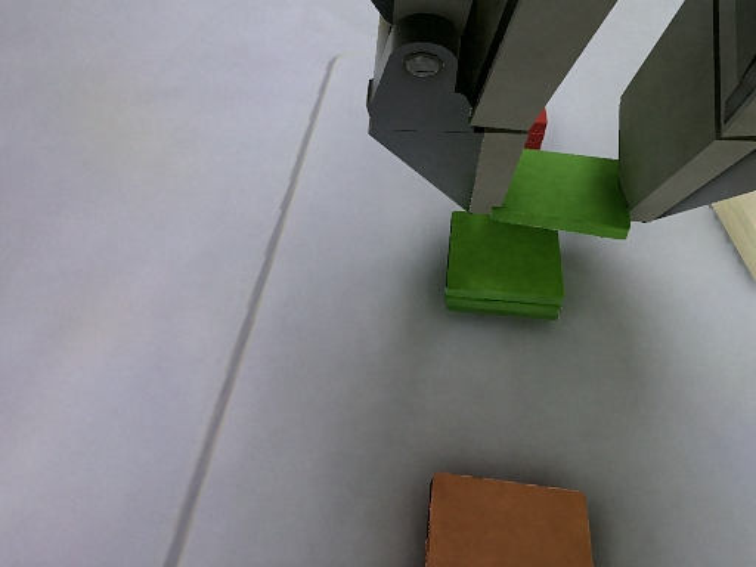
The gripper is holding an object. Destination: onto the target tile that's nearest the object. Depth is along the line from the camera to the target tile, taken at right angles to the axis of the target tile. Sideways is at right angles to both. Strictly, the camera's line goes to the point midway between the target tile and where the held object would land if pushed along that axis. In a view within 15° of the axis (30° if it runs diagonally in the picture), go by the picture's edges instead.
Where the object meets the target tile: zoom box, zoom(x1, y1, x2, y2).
zoom(400, 30, 750, 380)
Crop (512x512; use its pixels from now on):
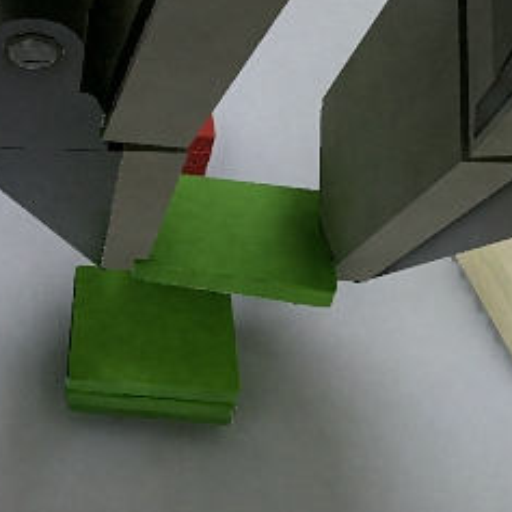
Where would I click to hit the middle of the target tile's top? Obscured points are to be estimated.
[152, 322]
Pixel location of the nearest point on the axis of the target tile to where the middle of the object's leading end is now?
[166, 252]
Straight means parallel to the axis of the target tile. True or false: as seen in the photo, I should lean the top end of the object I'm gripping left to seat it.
False
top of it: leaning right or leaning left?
left
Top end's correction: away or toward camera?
toward
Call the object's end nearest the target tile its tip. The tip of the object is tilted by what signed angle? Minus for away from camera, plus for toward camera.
+6°
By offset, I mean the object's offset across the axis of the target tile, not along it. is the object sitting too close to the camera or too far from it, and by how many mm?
too far from the camera, 5.0 mm
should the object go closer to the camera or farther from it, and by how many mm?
closer to the camera, 5.0 mm
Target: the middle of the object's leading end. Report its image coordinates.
[234, 242]
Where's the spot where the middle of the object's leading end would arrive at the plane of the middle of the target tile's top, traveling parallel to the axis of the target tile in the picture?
[213, 313]
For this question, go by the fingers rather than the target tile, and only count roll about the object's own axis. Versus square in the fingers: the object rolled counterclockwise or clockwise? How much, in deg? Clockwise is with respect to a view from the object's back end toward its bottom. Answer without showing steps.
Clockwise, 10°
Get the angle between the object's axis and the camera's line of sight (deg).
58°
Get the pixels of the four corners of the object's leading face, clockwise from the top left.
[156, 187], [327, 208], [331, 310], [130, 279]
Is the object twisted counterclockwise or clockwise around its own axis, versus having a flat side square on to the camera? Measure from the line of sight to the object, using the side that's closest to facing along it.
Counterclockwise
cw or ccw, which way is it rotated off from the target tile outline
cw
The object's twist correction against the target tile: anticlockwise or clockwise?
The twist correction is anticlockwise.
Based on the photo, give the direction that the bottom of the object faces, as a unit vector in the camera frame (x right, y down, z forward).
[0.04, 0.72, 0.69]
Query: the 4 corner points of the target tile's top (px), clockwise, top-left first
[74, 263], [230, 272], [243, 393], [65, 378]
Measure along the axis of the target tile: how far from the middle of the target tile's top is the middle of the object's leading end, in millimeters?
14.7 mm
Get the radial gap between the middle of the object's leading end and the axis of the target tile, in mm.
10.2 mm
